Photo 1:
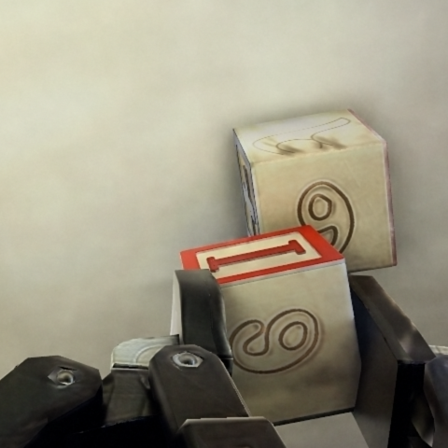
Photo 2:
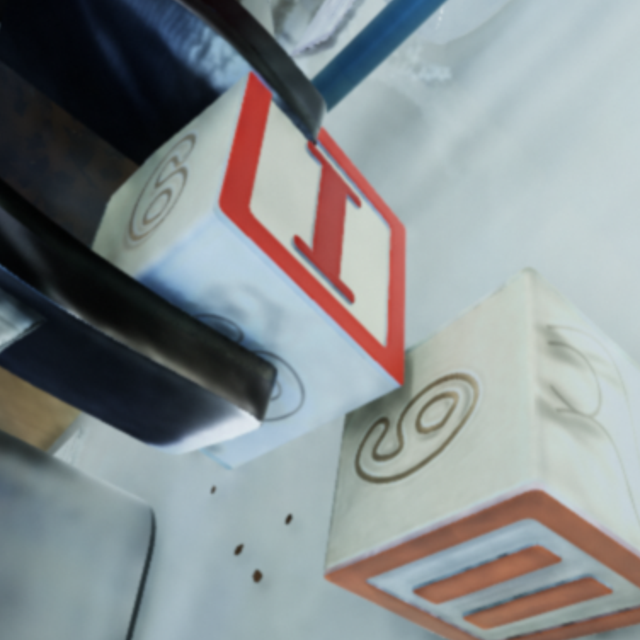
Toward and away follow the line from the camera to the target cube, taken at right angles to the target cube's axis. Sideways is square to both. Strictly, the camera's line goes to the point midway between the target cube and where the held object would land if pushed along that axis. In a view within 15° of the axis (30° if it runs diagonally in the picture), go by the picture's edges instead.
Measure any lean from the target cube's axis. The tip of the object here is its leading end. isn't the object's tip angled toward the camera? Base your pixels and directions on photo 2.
no
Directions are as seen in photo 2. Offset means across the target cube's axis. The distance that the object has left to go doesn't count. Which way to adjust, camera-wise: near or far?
Near.
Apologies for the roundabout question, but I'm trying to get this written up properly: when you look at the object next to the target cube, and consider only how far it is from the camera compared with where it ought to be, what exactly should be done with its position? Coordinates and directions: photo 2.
Move it closer to the camera
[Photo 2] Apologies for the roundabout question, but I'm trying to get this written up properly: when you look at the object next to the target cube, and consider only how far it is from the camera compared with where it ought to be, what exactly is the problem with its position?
It's too far from the camera
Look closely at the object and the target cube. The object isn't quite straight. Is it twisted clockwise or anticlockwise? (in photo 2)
anticlockwise
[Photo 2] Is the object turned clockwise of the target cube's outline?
No.
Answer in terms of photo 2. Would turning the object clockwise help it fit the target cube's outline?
Yes.
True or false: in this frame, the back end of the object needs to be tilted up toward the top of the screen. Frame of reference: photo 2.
False
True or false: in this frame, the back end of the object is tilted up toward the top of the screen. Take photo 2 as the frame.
True
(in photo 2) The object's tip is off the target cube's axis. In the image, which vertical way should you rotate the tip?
Up
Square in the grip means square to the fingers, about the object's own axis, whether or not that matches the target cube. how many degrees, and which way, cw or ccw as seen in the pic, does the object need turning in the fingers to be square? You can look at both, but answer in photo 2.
13° cw
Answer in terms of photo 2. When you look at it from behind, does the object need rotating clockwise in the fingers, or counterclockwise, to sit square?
clockwise
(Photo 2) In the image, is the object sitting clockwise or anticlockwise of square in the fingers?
anticlockwise
